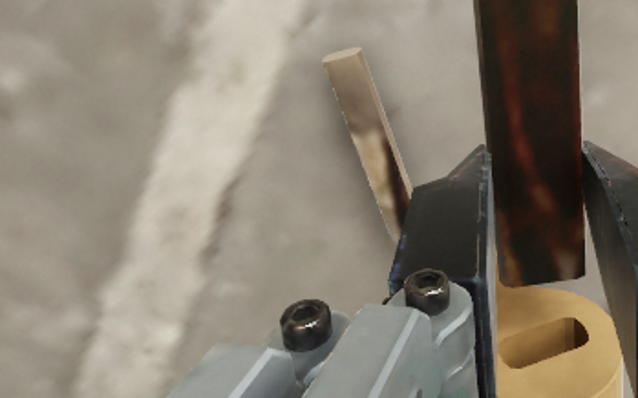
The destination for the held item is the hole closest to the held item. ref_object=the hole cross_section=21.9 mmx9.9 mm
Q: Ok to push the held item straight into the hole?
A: No. Turn the held item 13° counterclockwise, as seen from its back end. Then slide it straight in.
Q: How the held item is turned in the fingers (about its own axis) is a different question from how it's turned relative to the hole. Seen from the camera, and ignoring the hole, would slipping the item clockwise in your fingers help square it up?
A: Yes
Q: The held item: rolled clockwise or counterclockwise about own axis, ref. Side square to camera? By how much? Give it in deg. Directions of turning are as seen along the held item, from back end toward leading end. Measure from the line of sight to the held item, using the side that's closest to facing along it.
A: 9° counterclockwise
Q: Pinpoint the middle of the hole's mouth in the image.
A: (543, 341)
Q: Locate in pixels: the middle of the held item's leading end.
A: (542, 271)
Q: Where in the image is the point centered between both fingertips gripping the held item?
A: (533, 153)
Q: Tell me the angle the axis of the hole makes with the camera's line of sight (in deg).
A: 45
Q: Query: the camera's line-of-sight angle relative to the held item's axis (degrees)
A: 51
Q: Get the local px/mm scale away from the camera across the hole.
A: 3.3
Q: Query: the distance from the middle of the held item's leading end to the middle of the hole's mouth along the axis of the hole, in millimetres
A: 20.6
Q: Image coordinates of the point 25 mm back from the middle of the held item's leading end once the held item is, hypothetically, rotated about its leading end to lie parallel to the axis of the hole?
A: (537, 175)
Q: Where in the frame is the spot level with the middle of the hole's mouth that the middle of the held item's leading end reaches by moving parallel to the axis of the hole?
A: (546, 342)
